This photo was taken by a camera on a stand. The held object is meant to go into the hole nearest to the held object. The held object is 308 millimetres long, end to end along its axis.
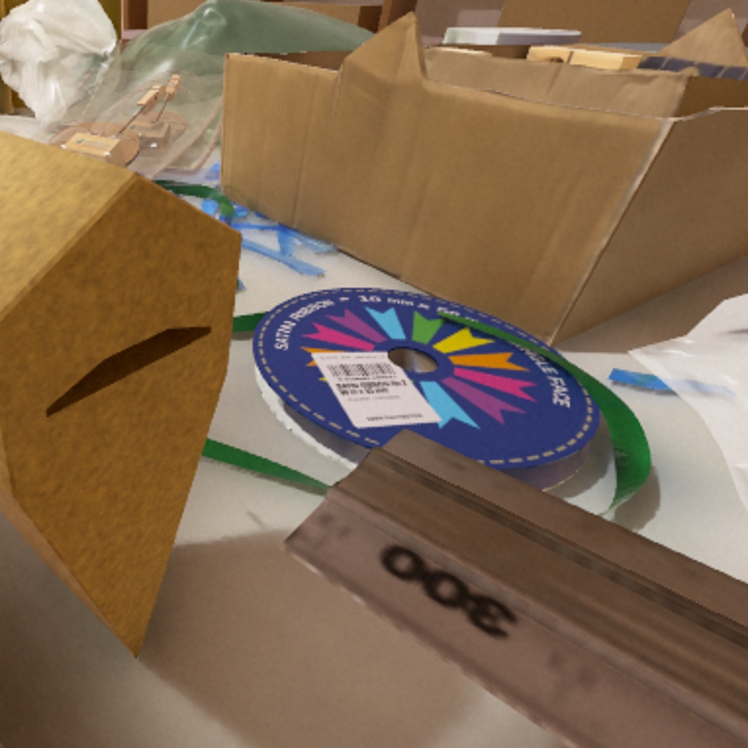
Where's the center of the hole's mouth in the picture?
(138, 356)

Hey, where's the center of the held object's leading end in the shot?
(351, 475)

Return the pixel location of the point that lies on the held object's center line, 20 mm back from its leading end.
(510, 560)

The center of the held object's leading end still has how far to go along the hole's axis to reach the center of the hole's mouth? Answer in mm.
31.8 mm

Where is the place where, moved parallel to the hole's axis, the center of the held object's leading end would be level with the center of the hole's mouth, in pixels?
(180, 376)

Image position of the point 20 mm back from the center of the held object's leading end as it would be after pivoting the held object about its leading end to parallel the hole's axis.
(508, 565)

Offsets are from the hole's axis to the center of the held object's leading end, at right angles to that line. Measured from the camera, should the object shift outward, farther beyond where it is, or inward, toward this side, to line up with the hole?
Inward

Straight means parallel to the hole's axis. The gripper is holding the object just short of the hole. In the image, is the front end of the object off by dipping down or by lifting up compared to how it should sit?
down

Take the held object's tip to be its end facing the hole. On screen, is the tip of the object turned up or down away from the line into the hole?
down

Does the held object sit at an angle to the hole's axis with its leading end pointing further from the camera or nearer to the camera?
further

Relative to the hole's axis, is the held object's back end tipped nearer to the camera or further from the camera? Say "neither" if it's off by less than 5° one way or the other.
neither
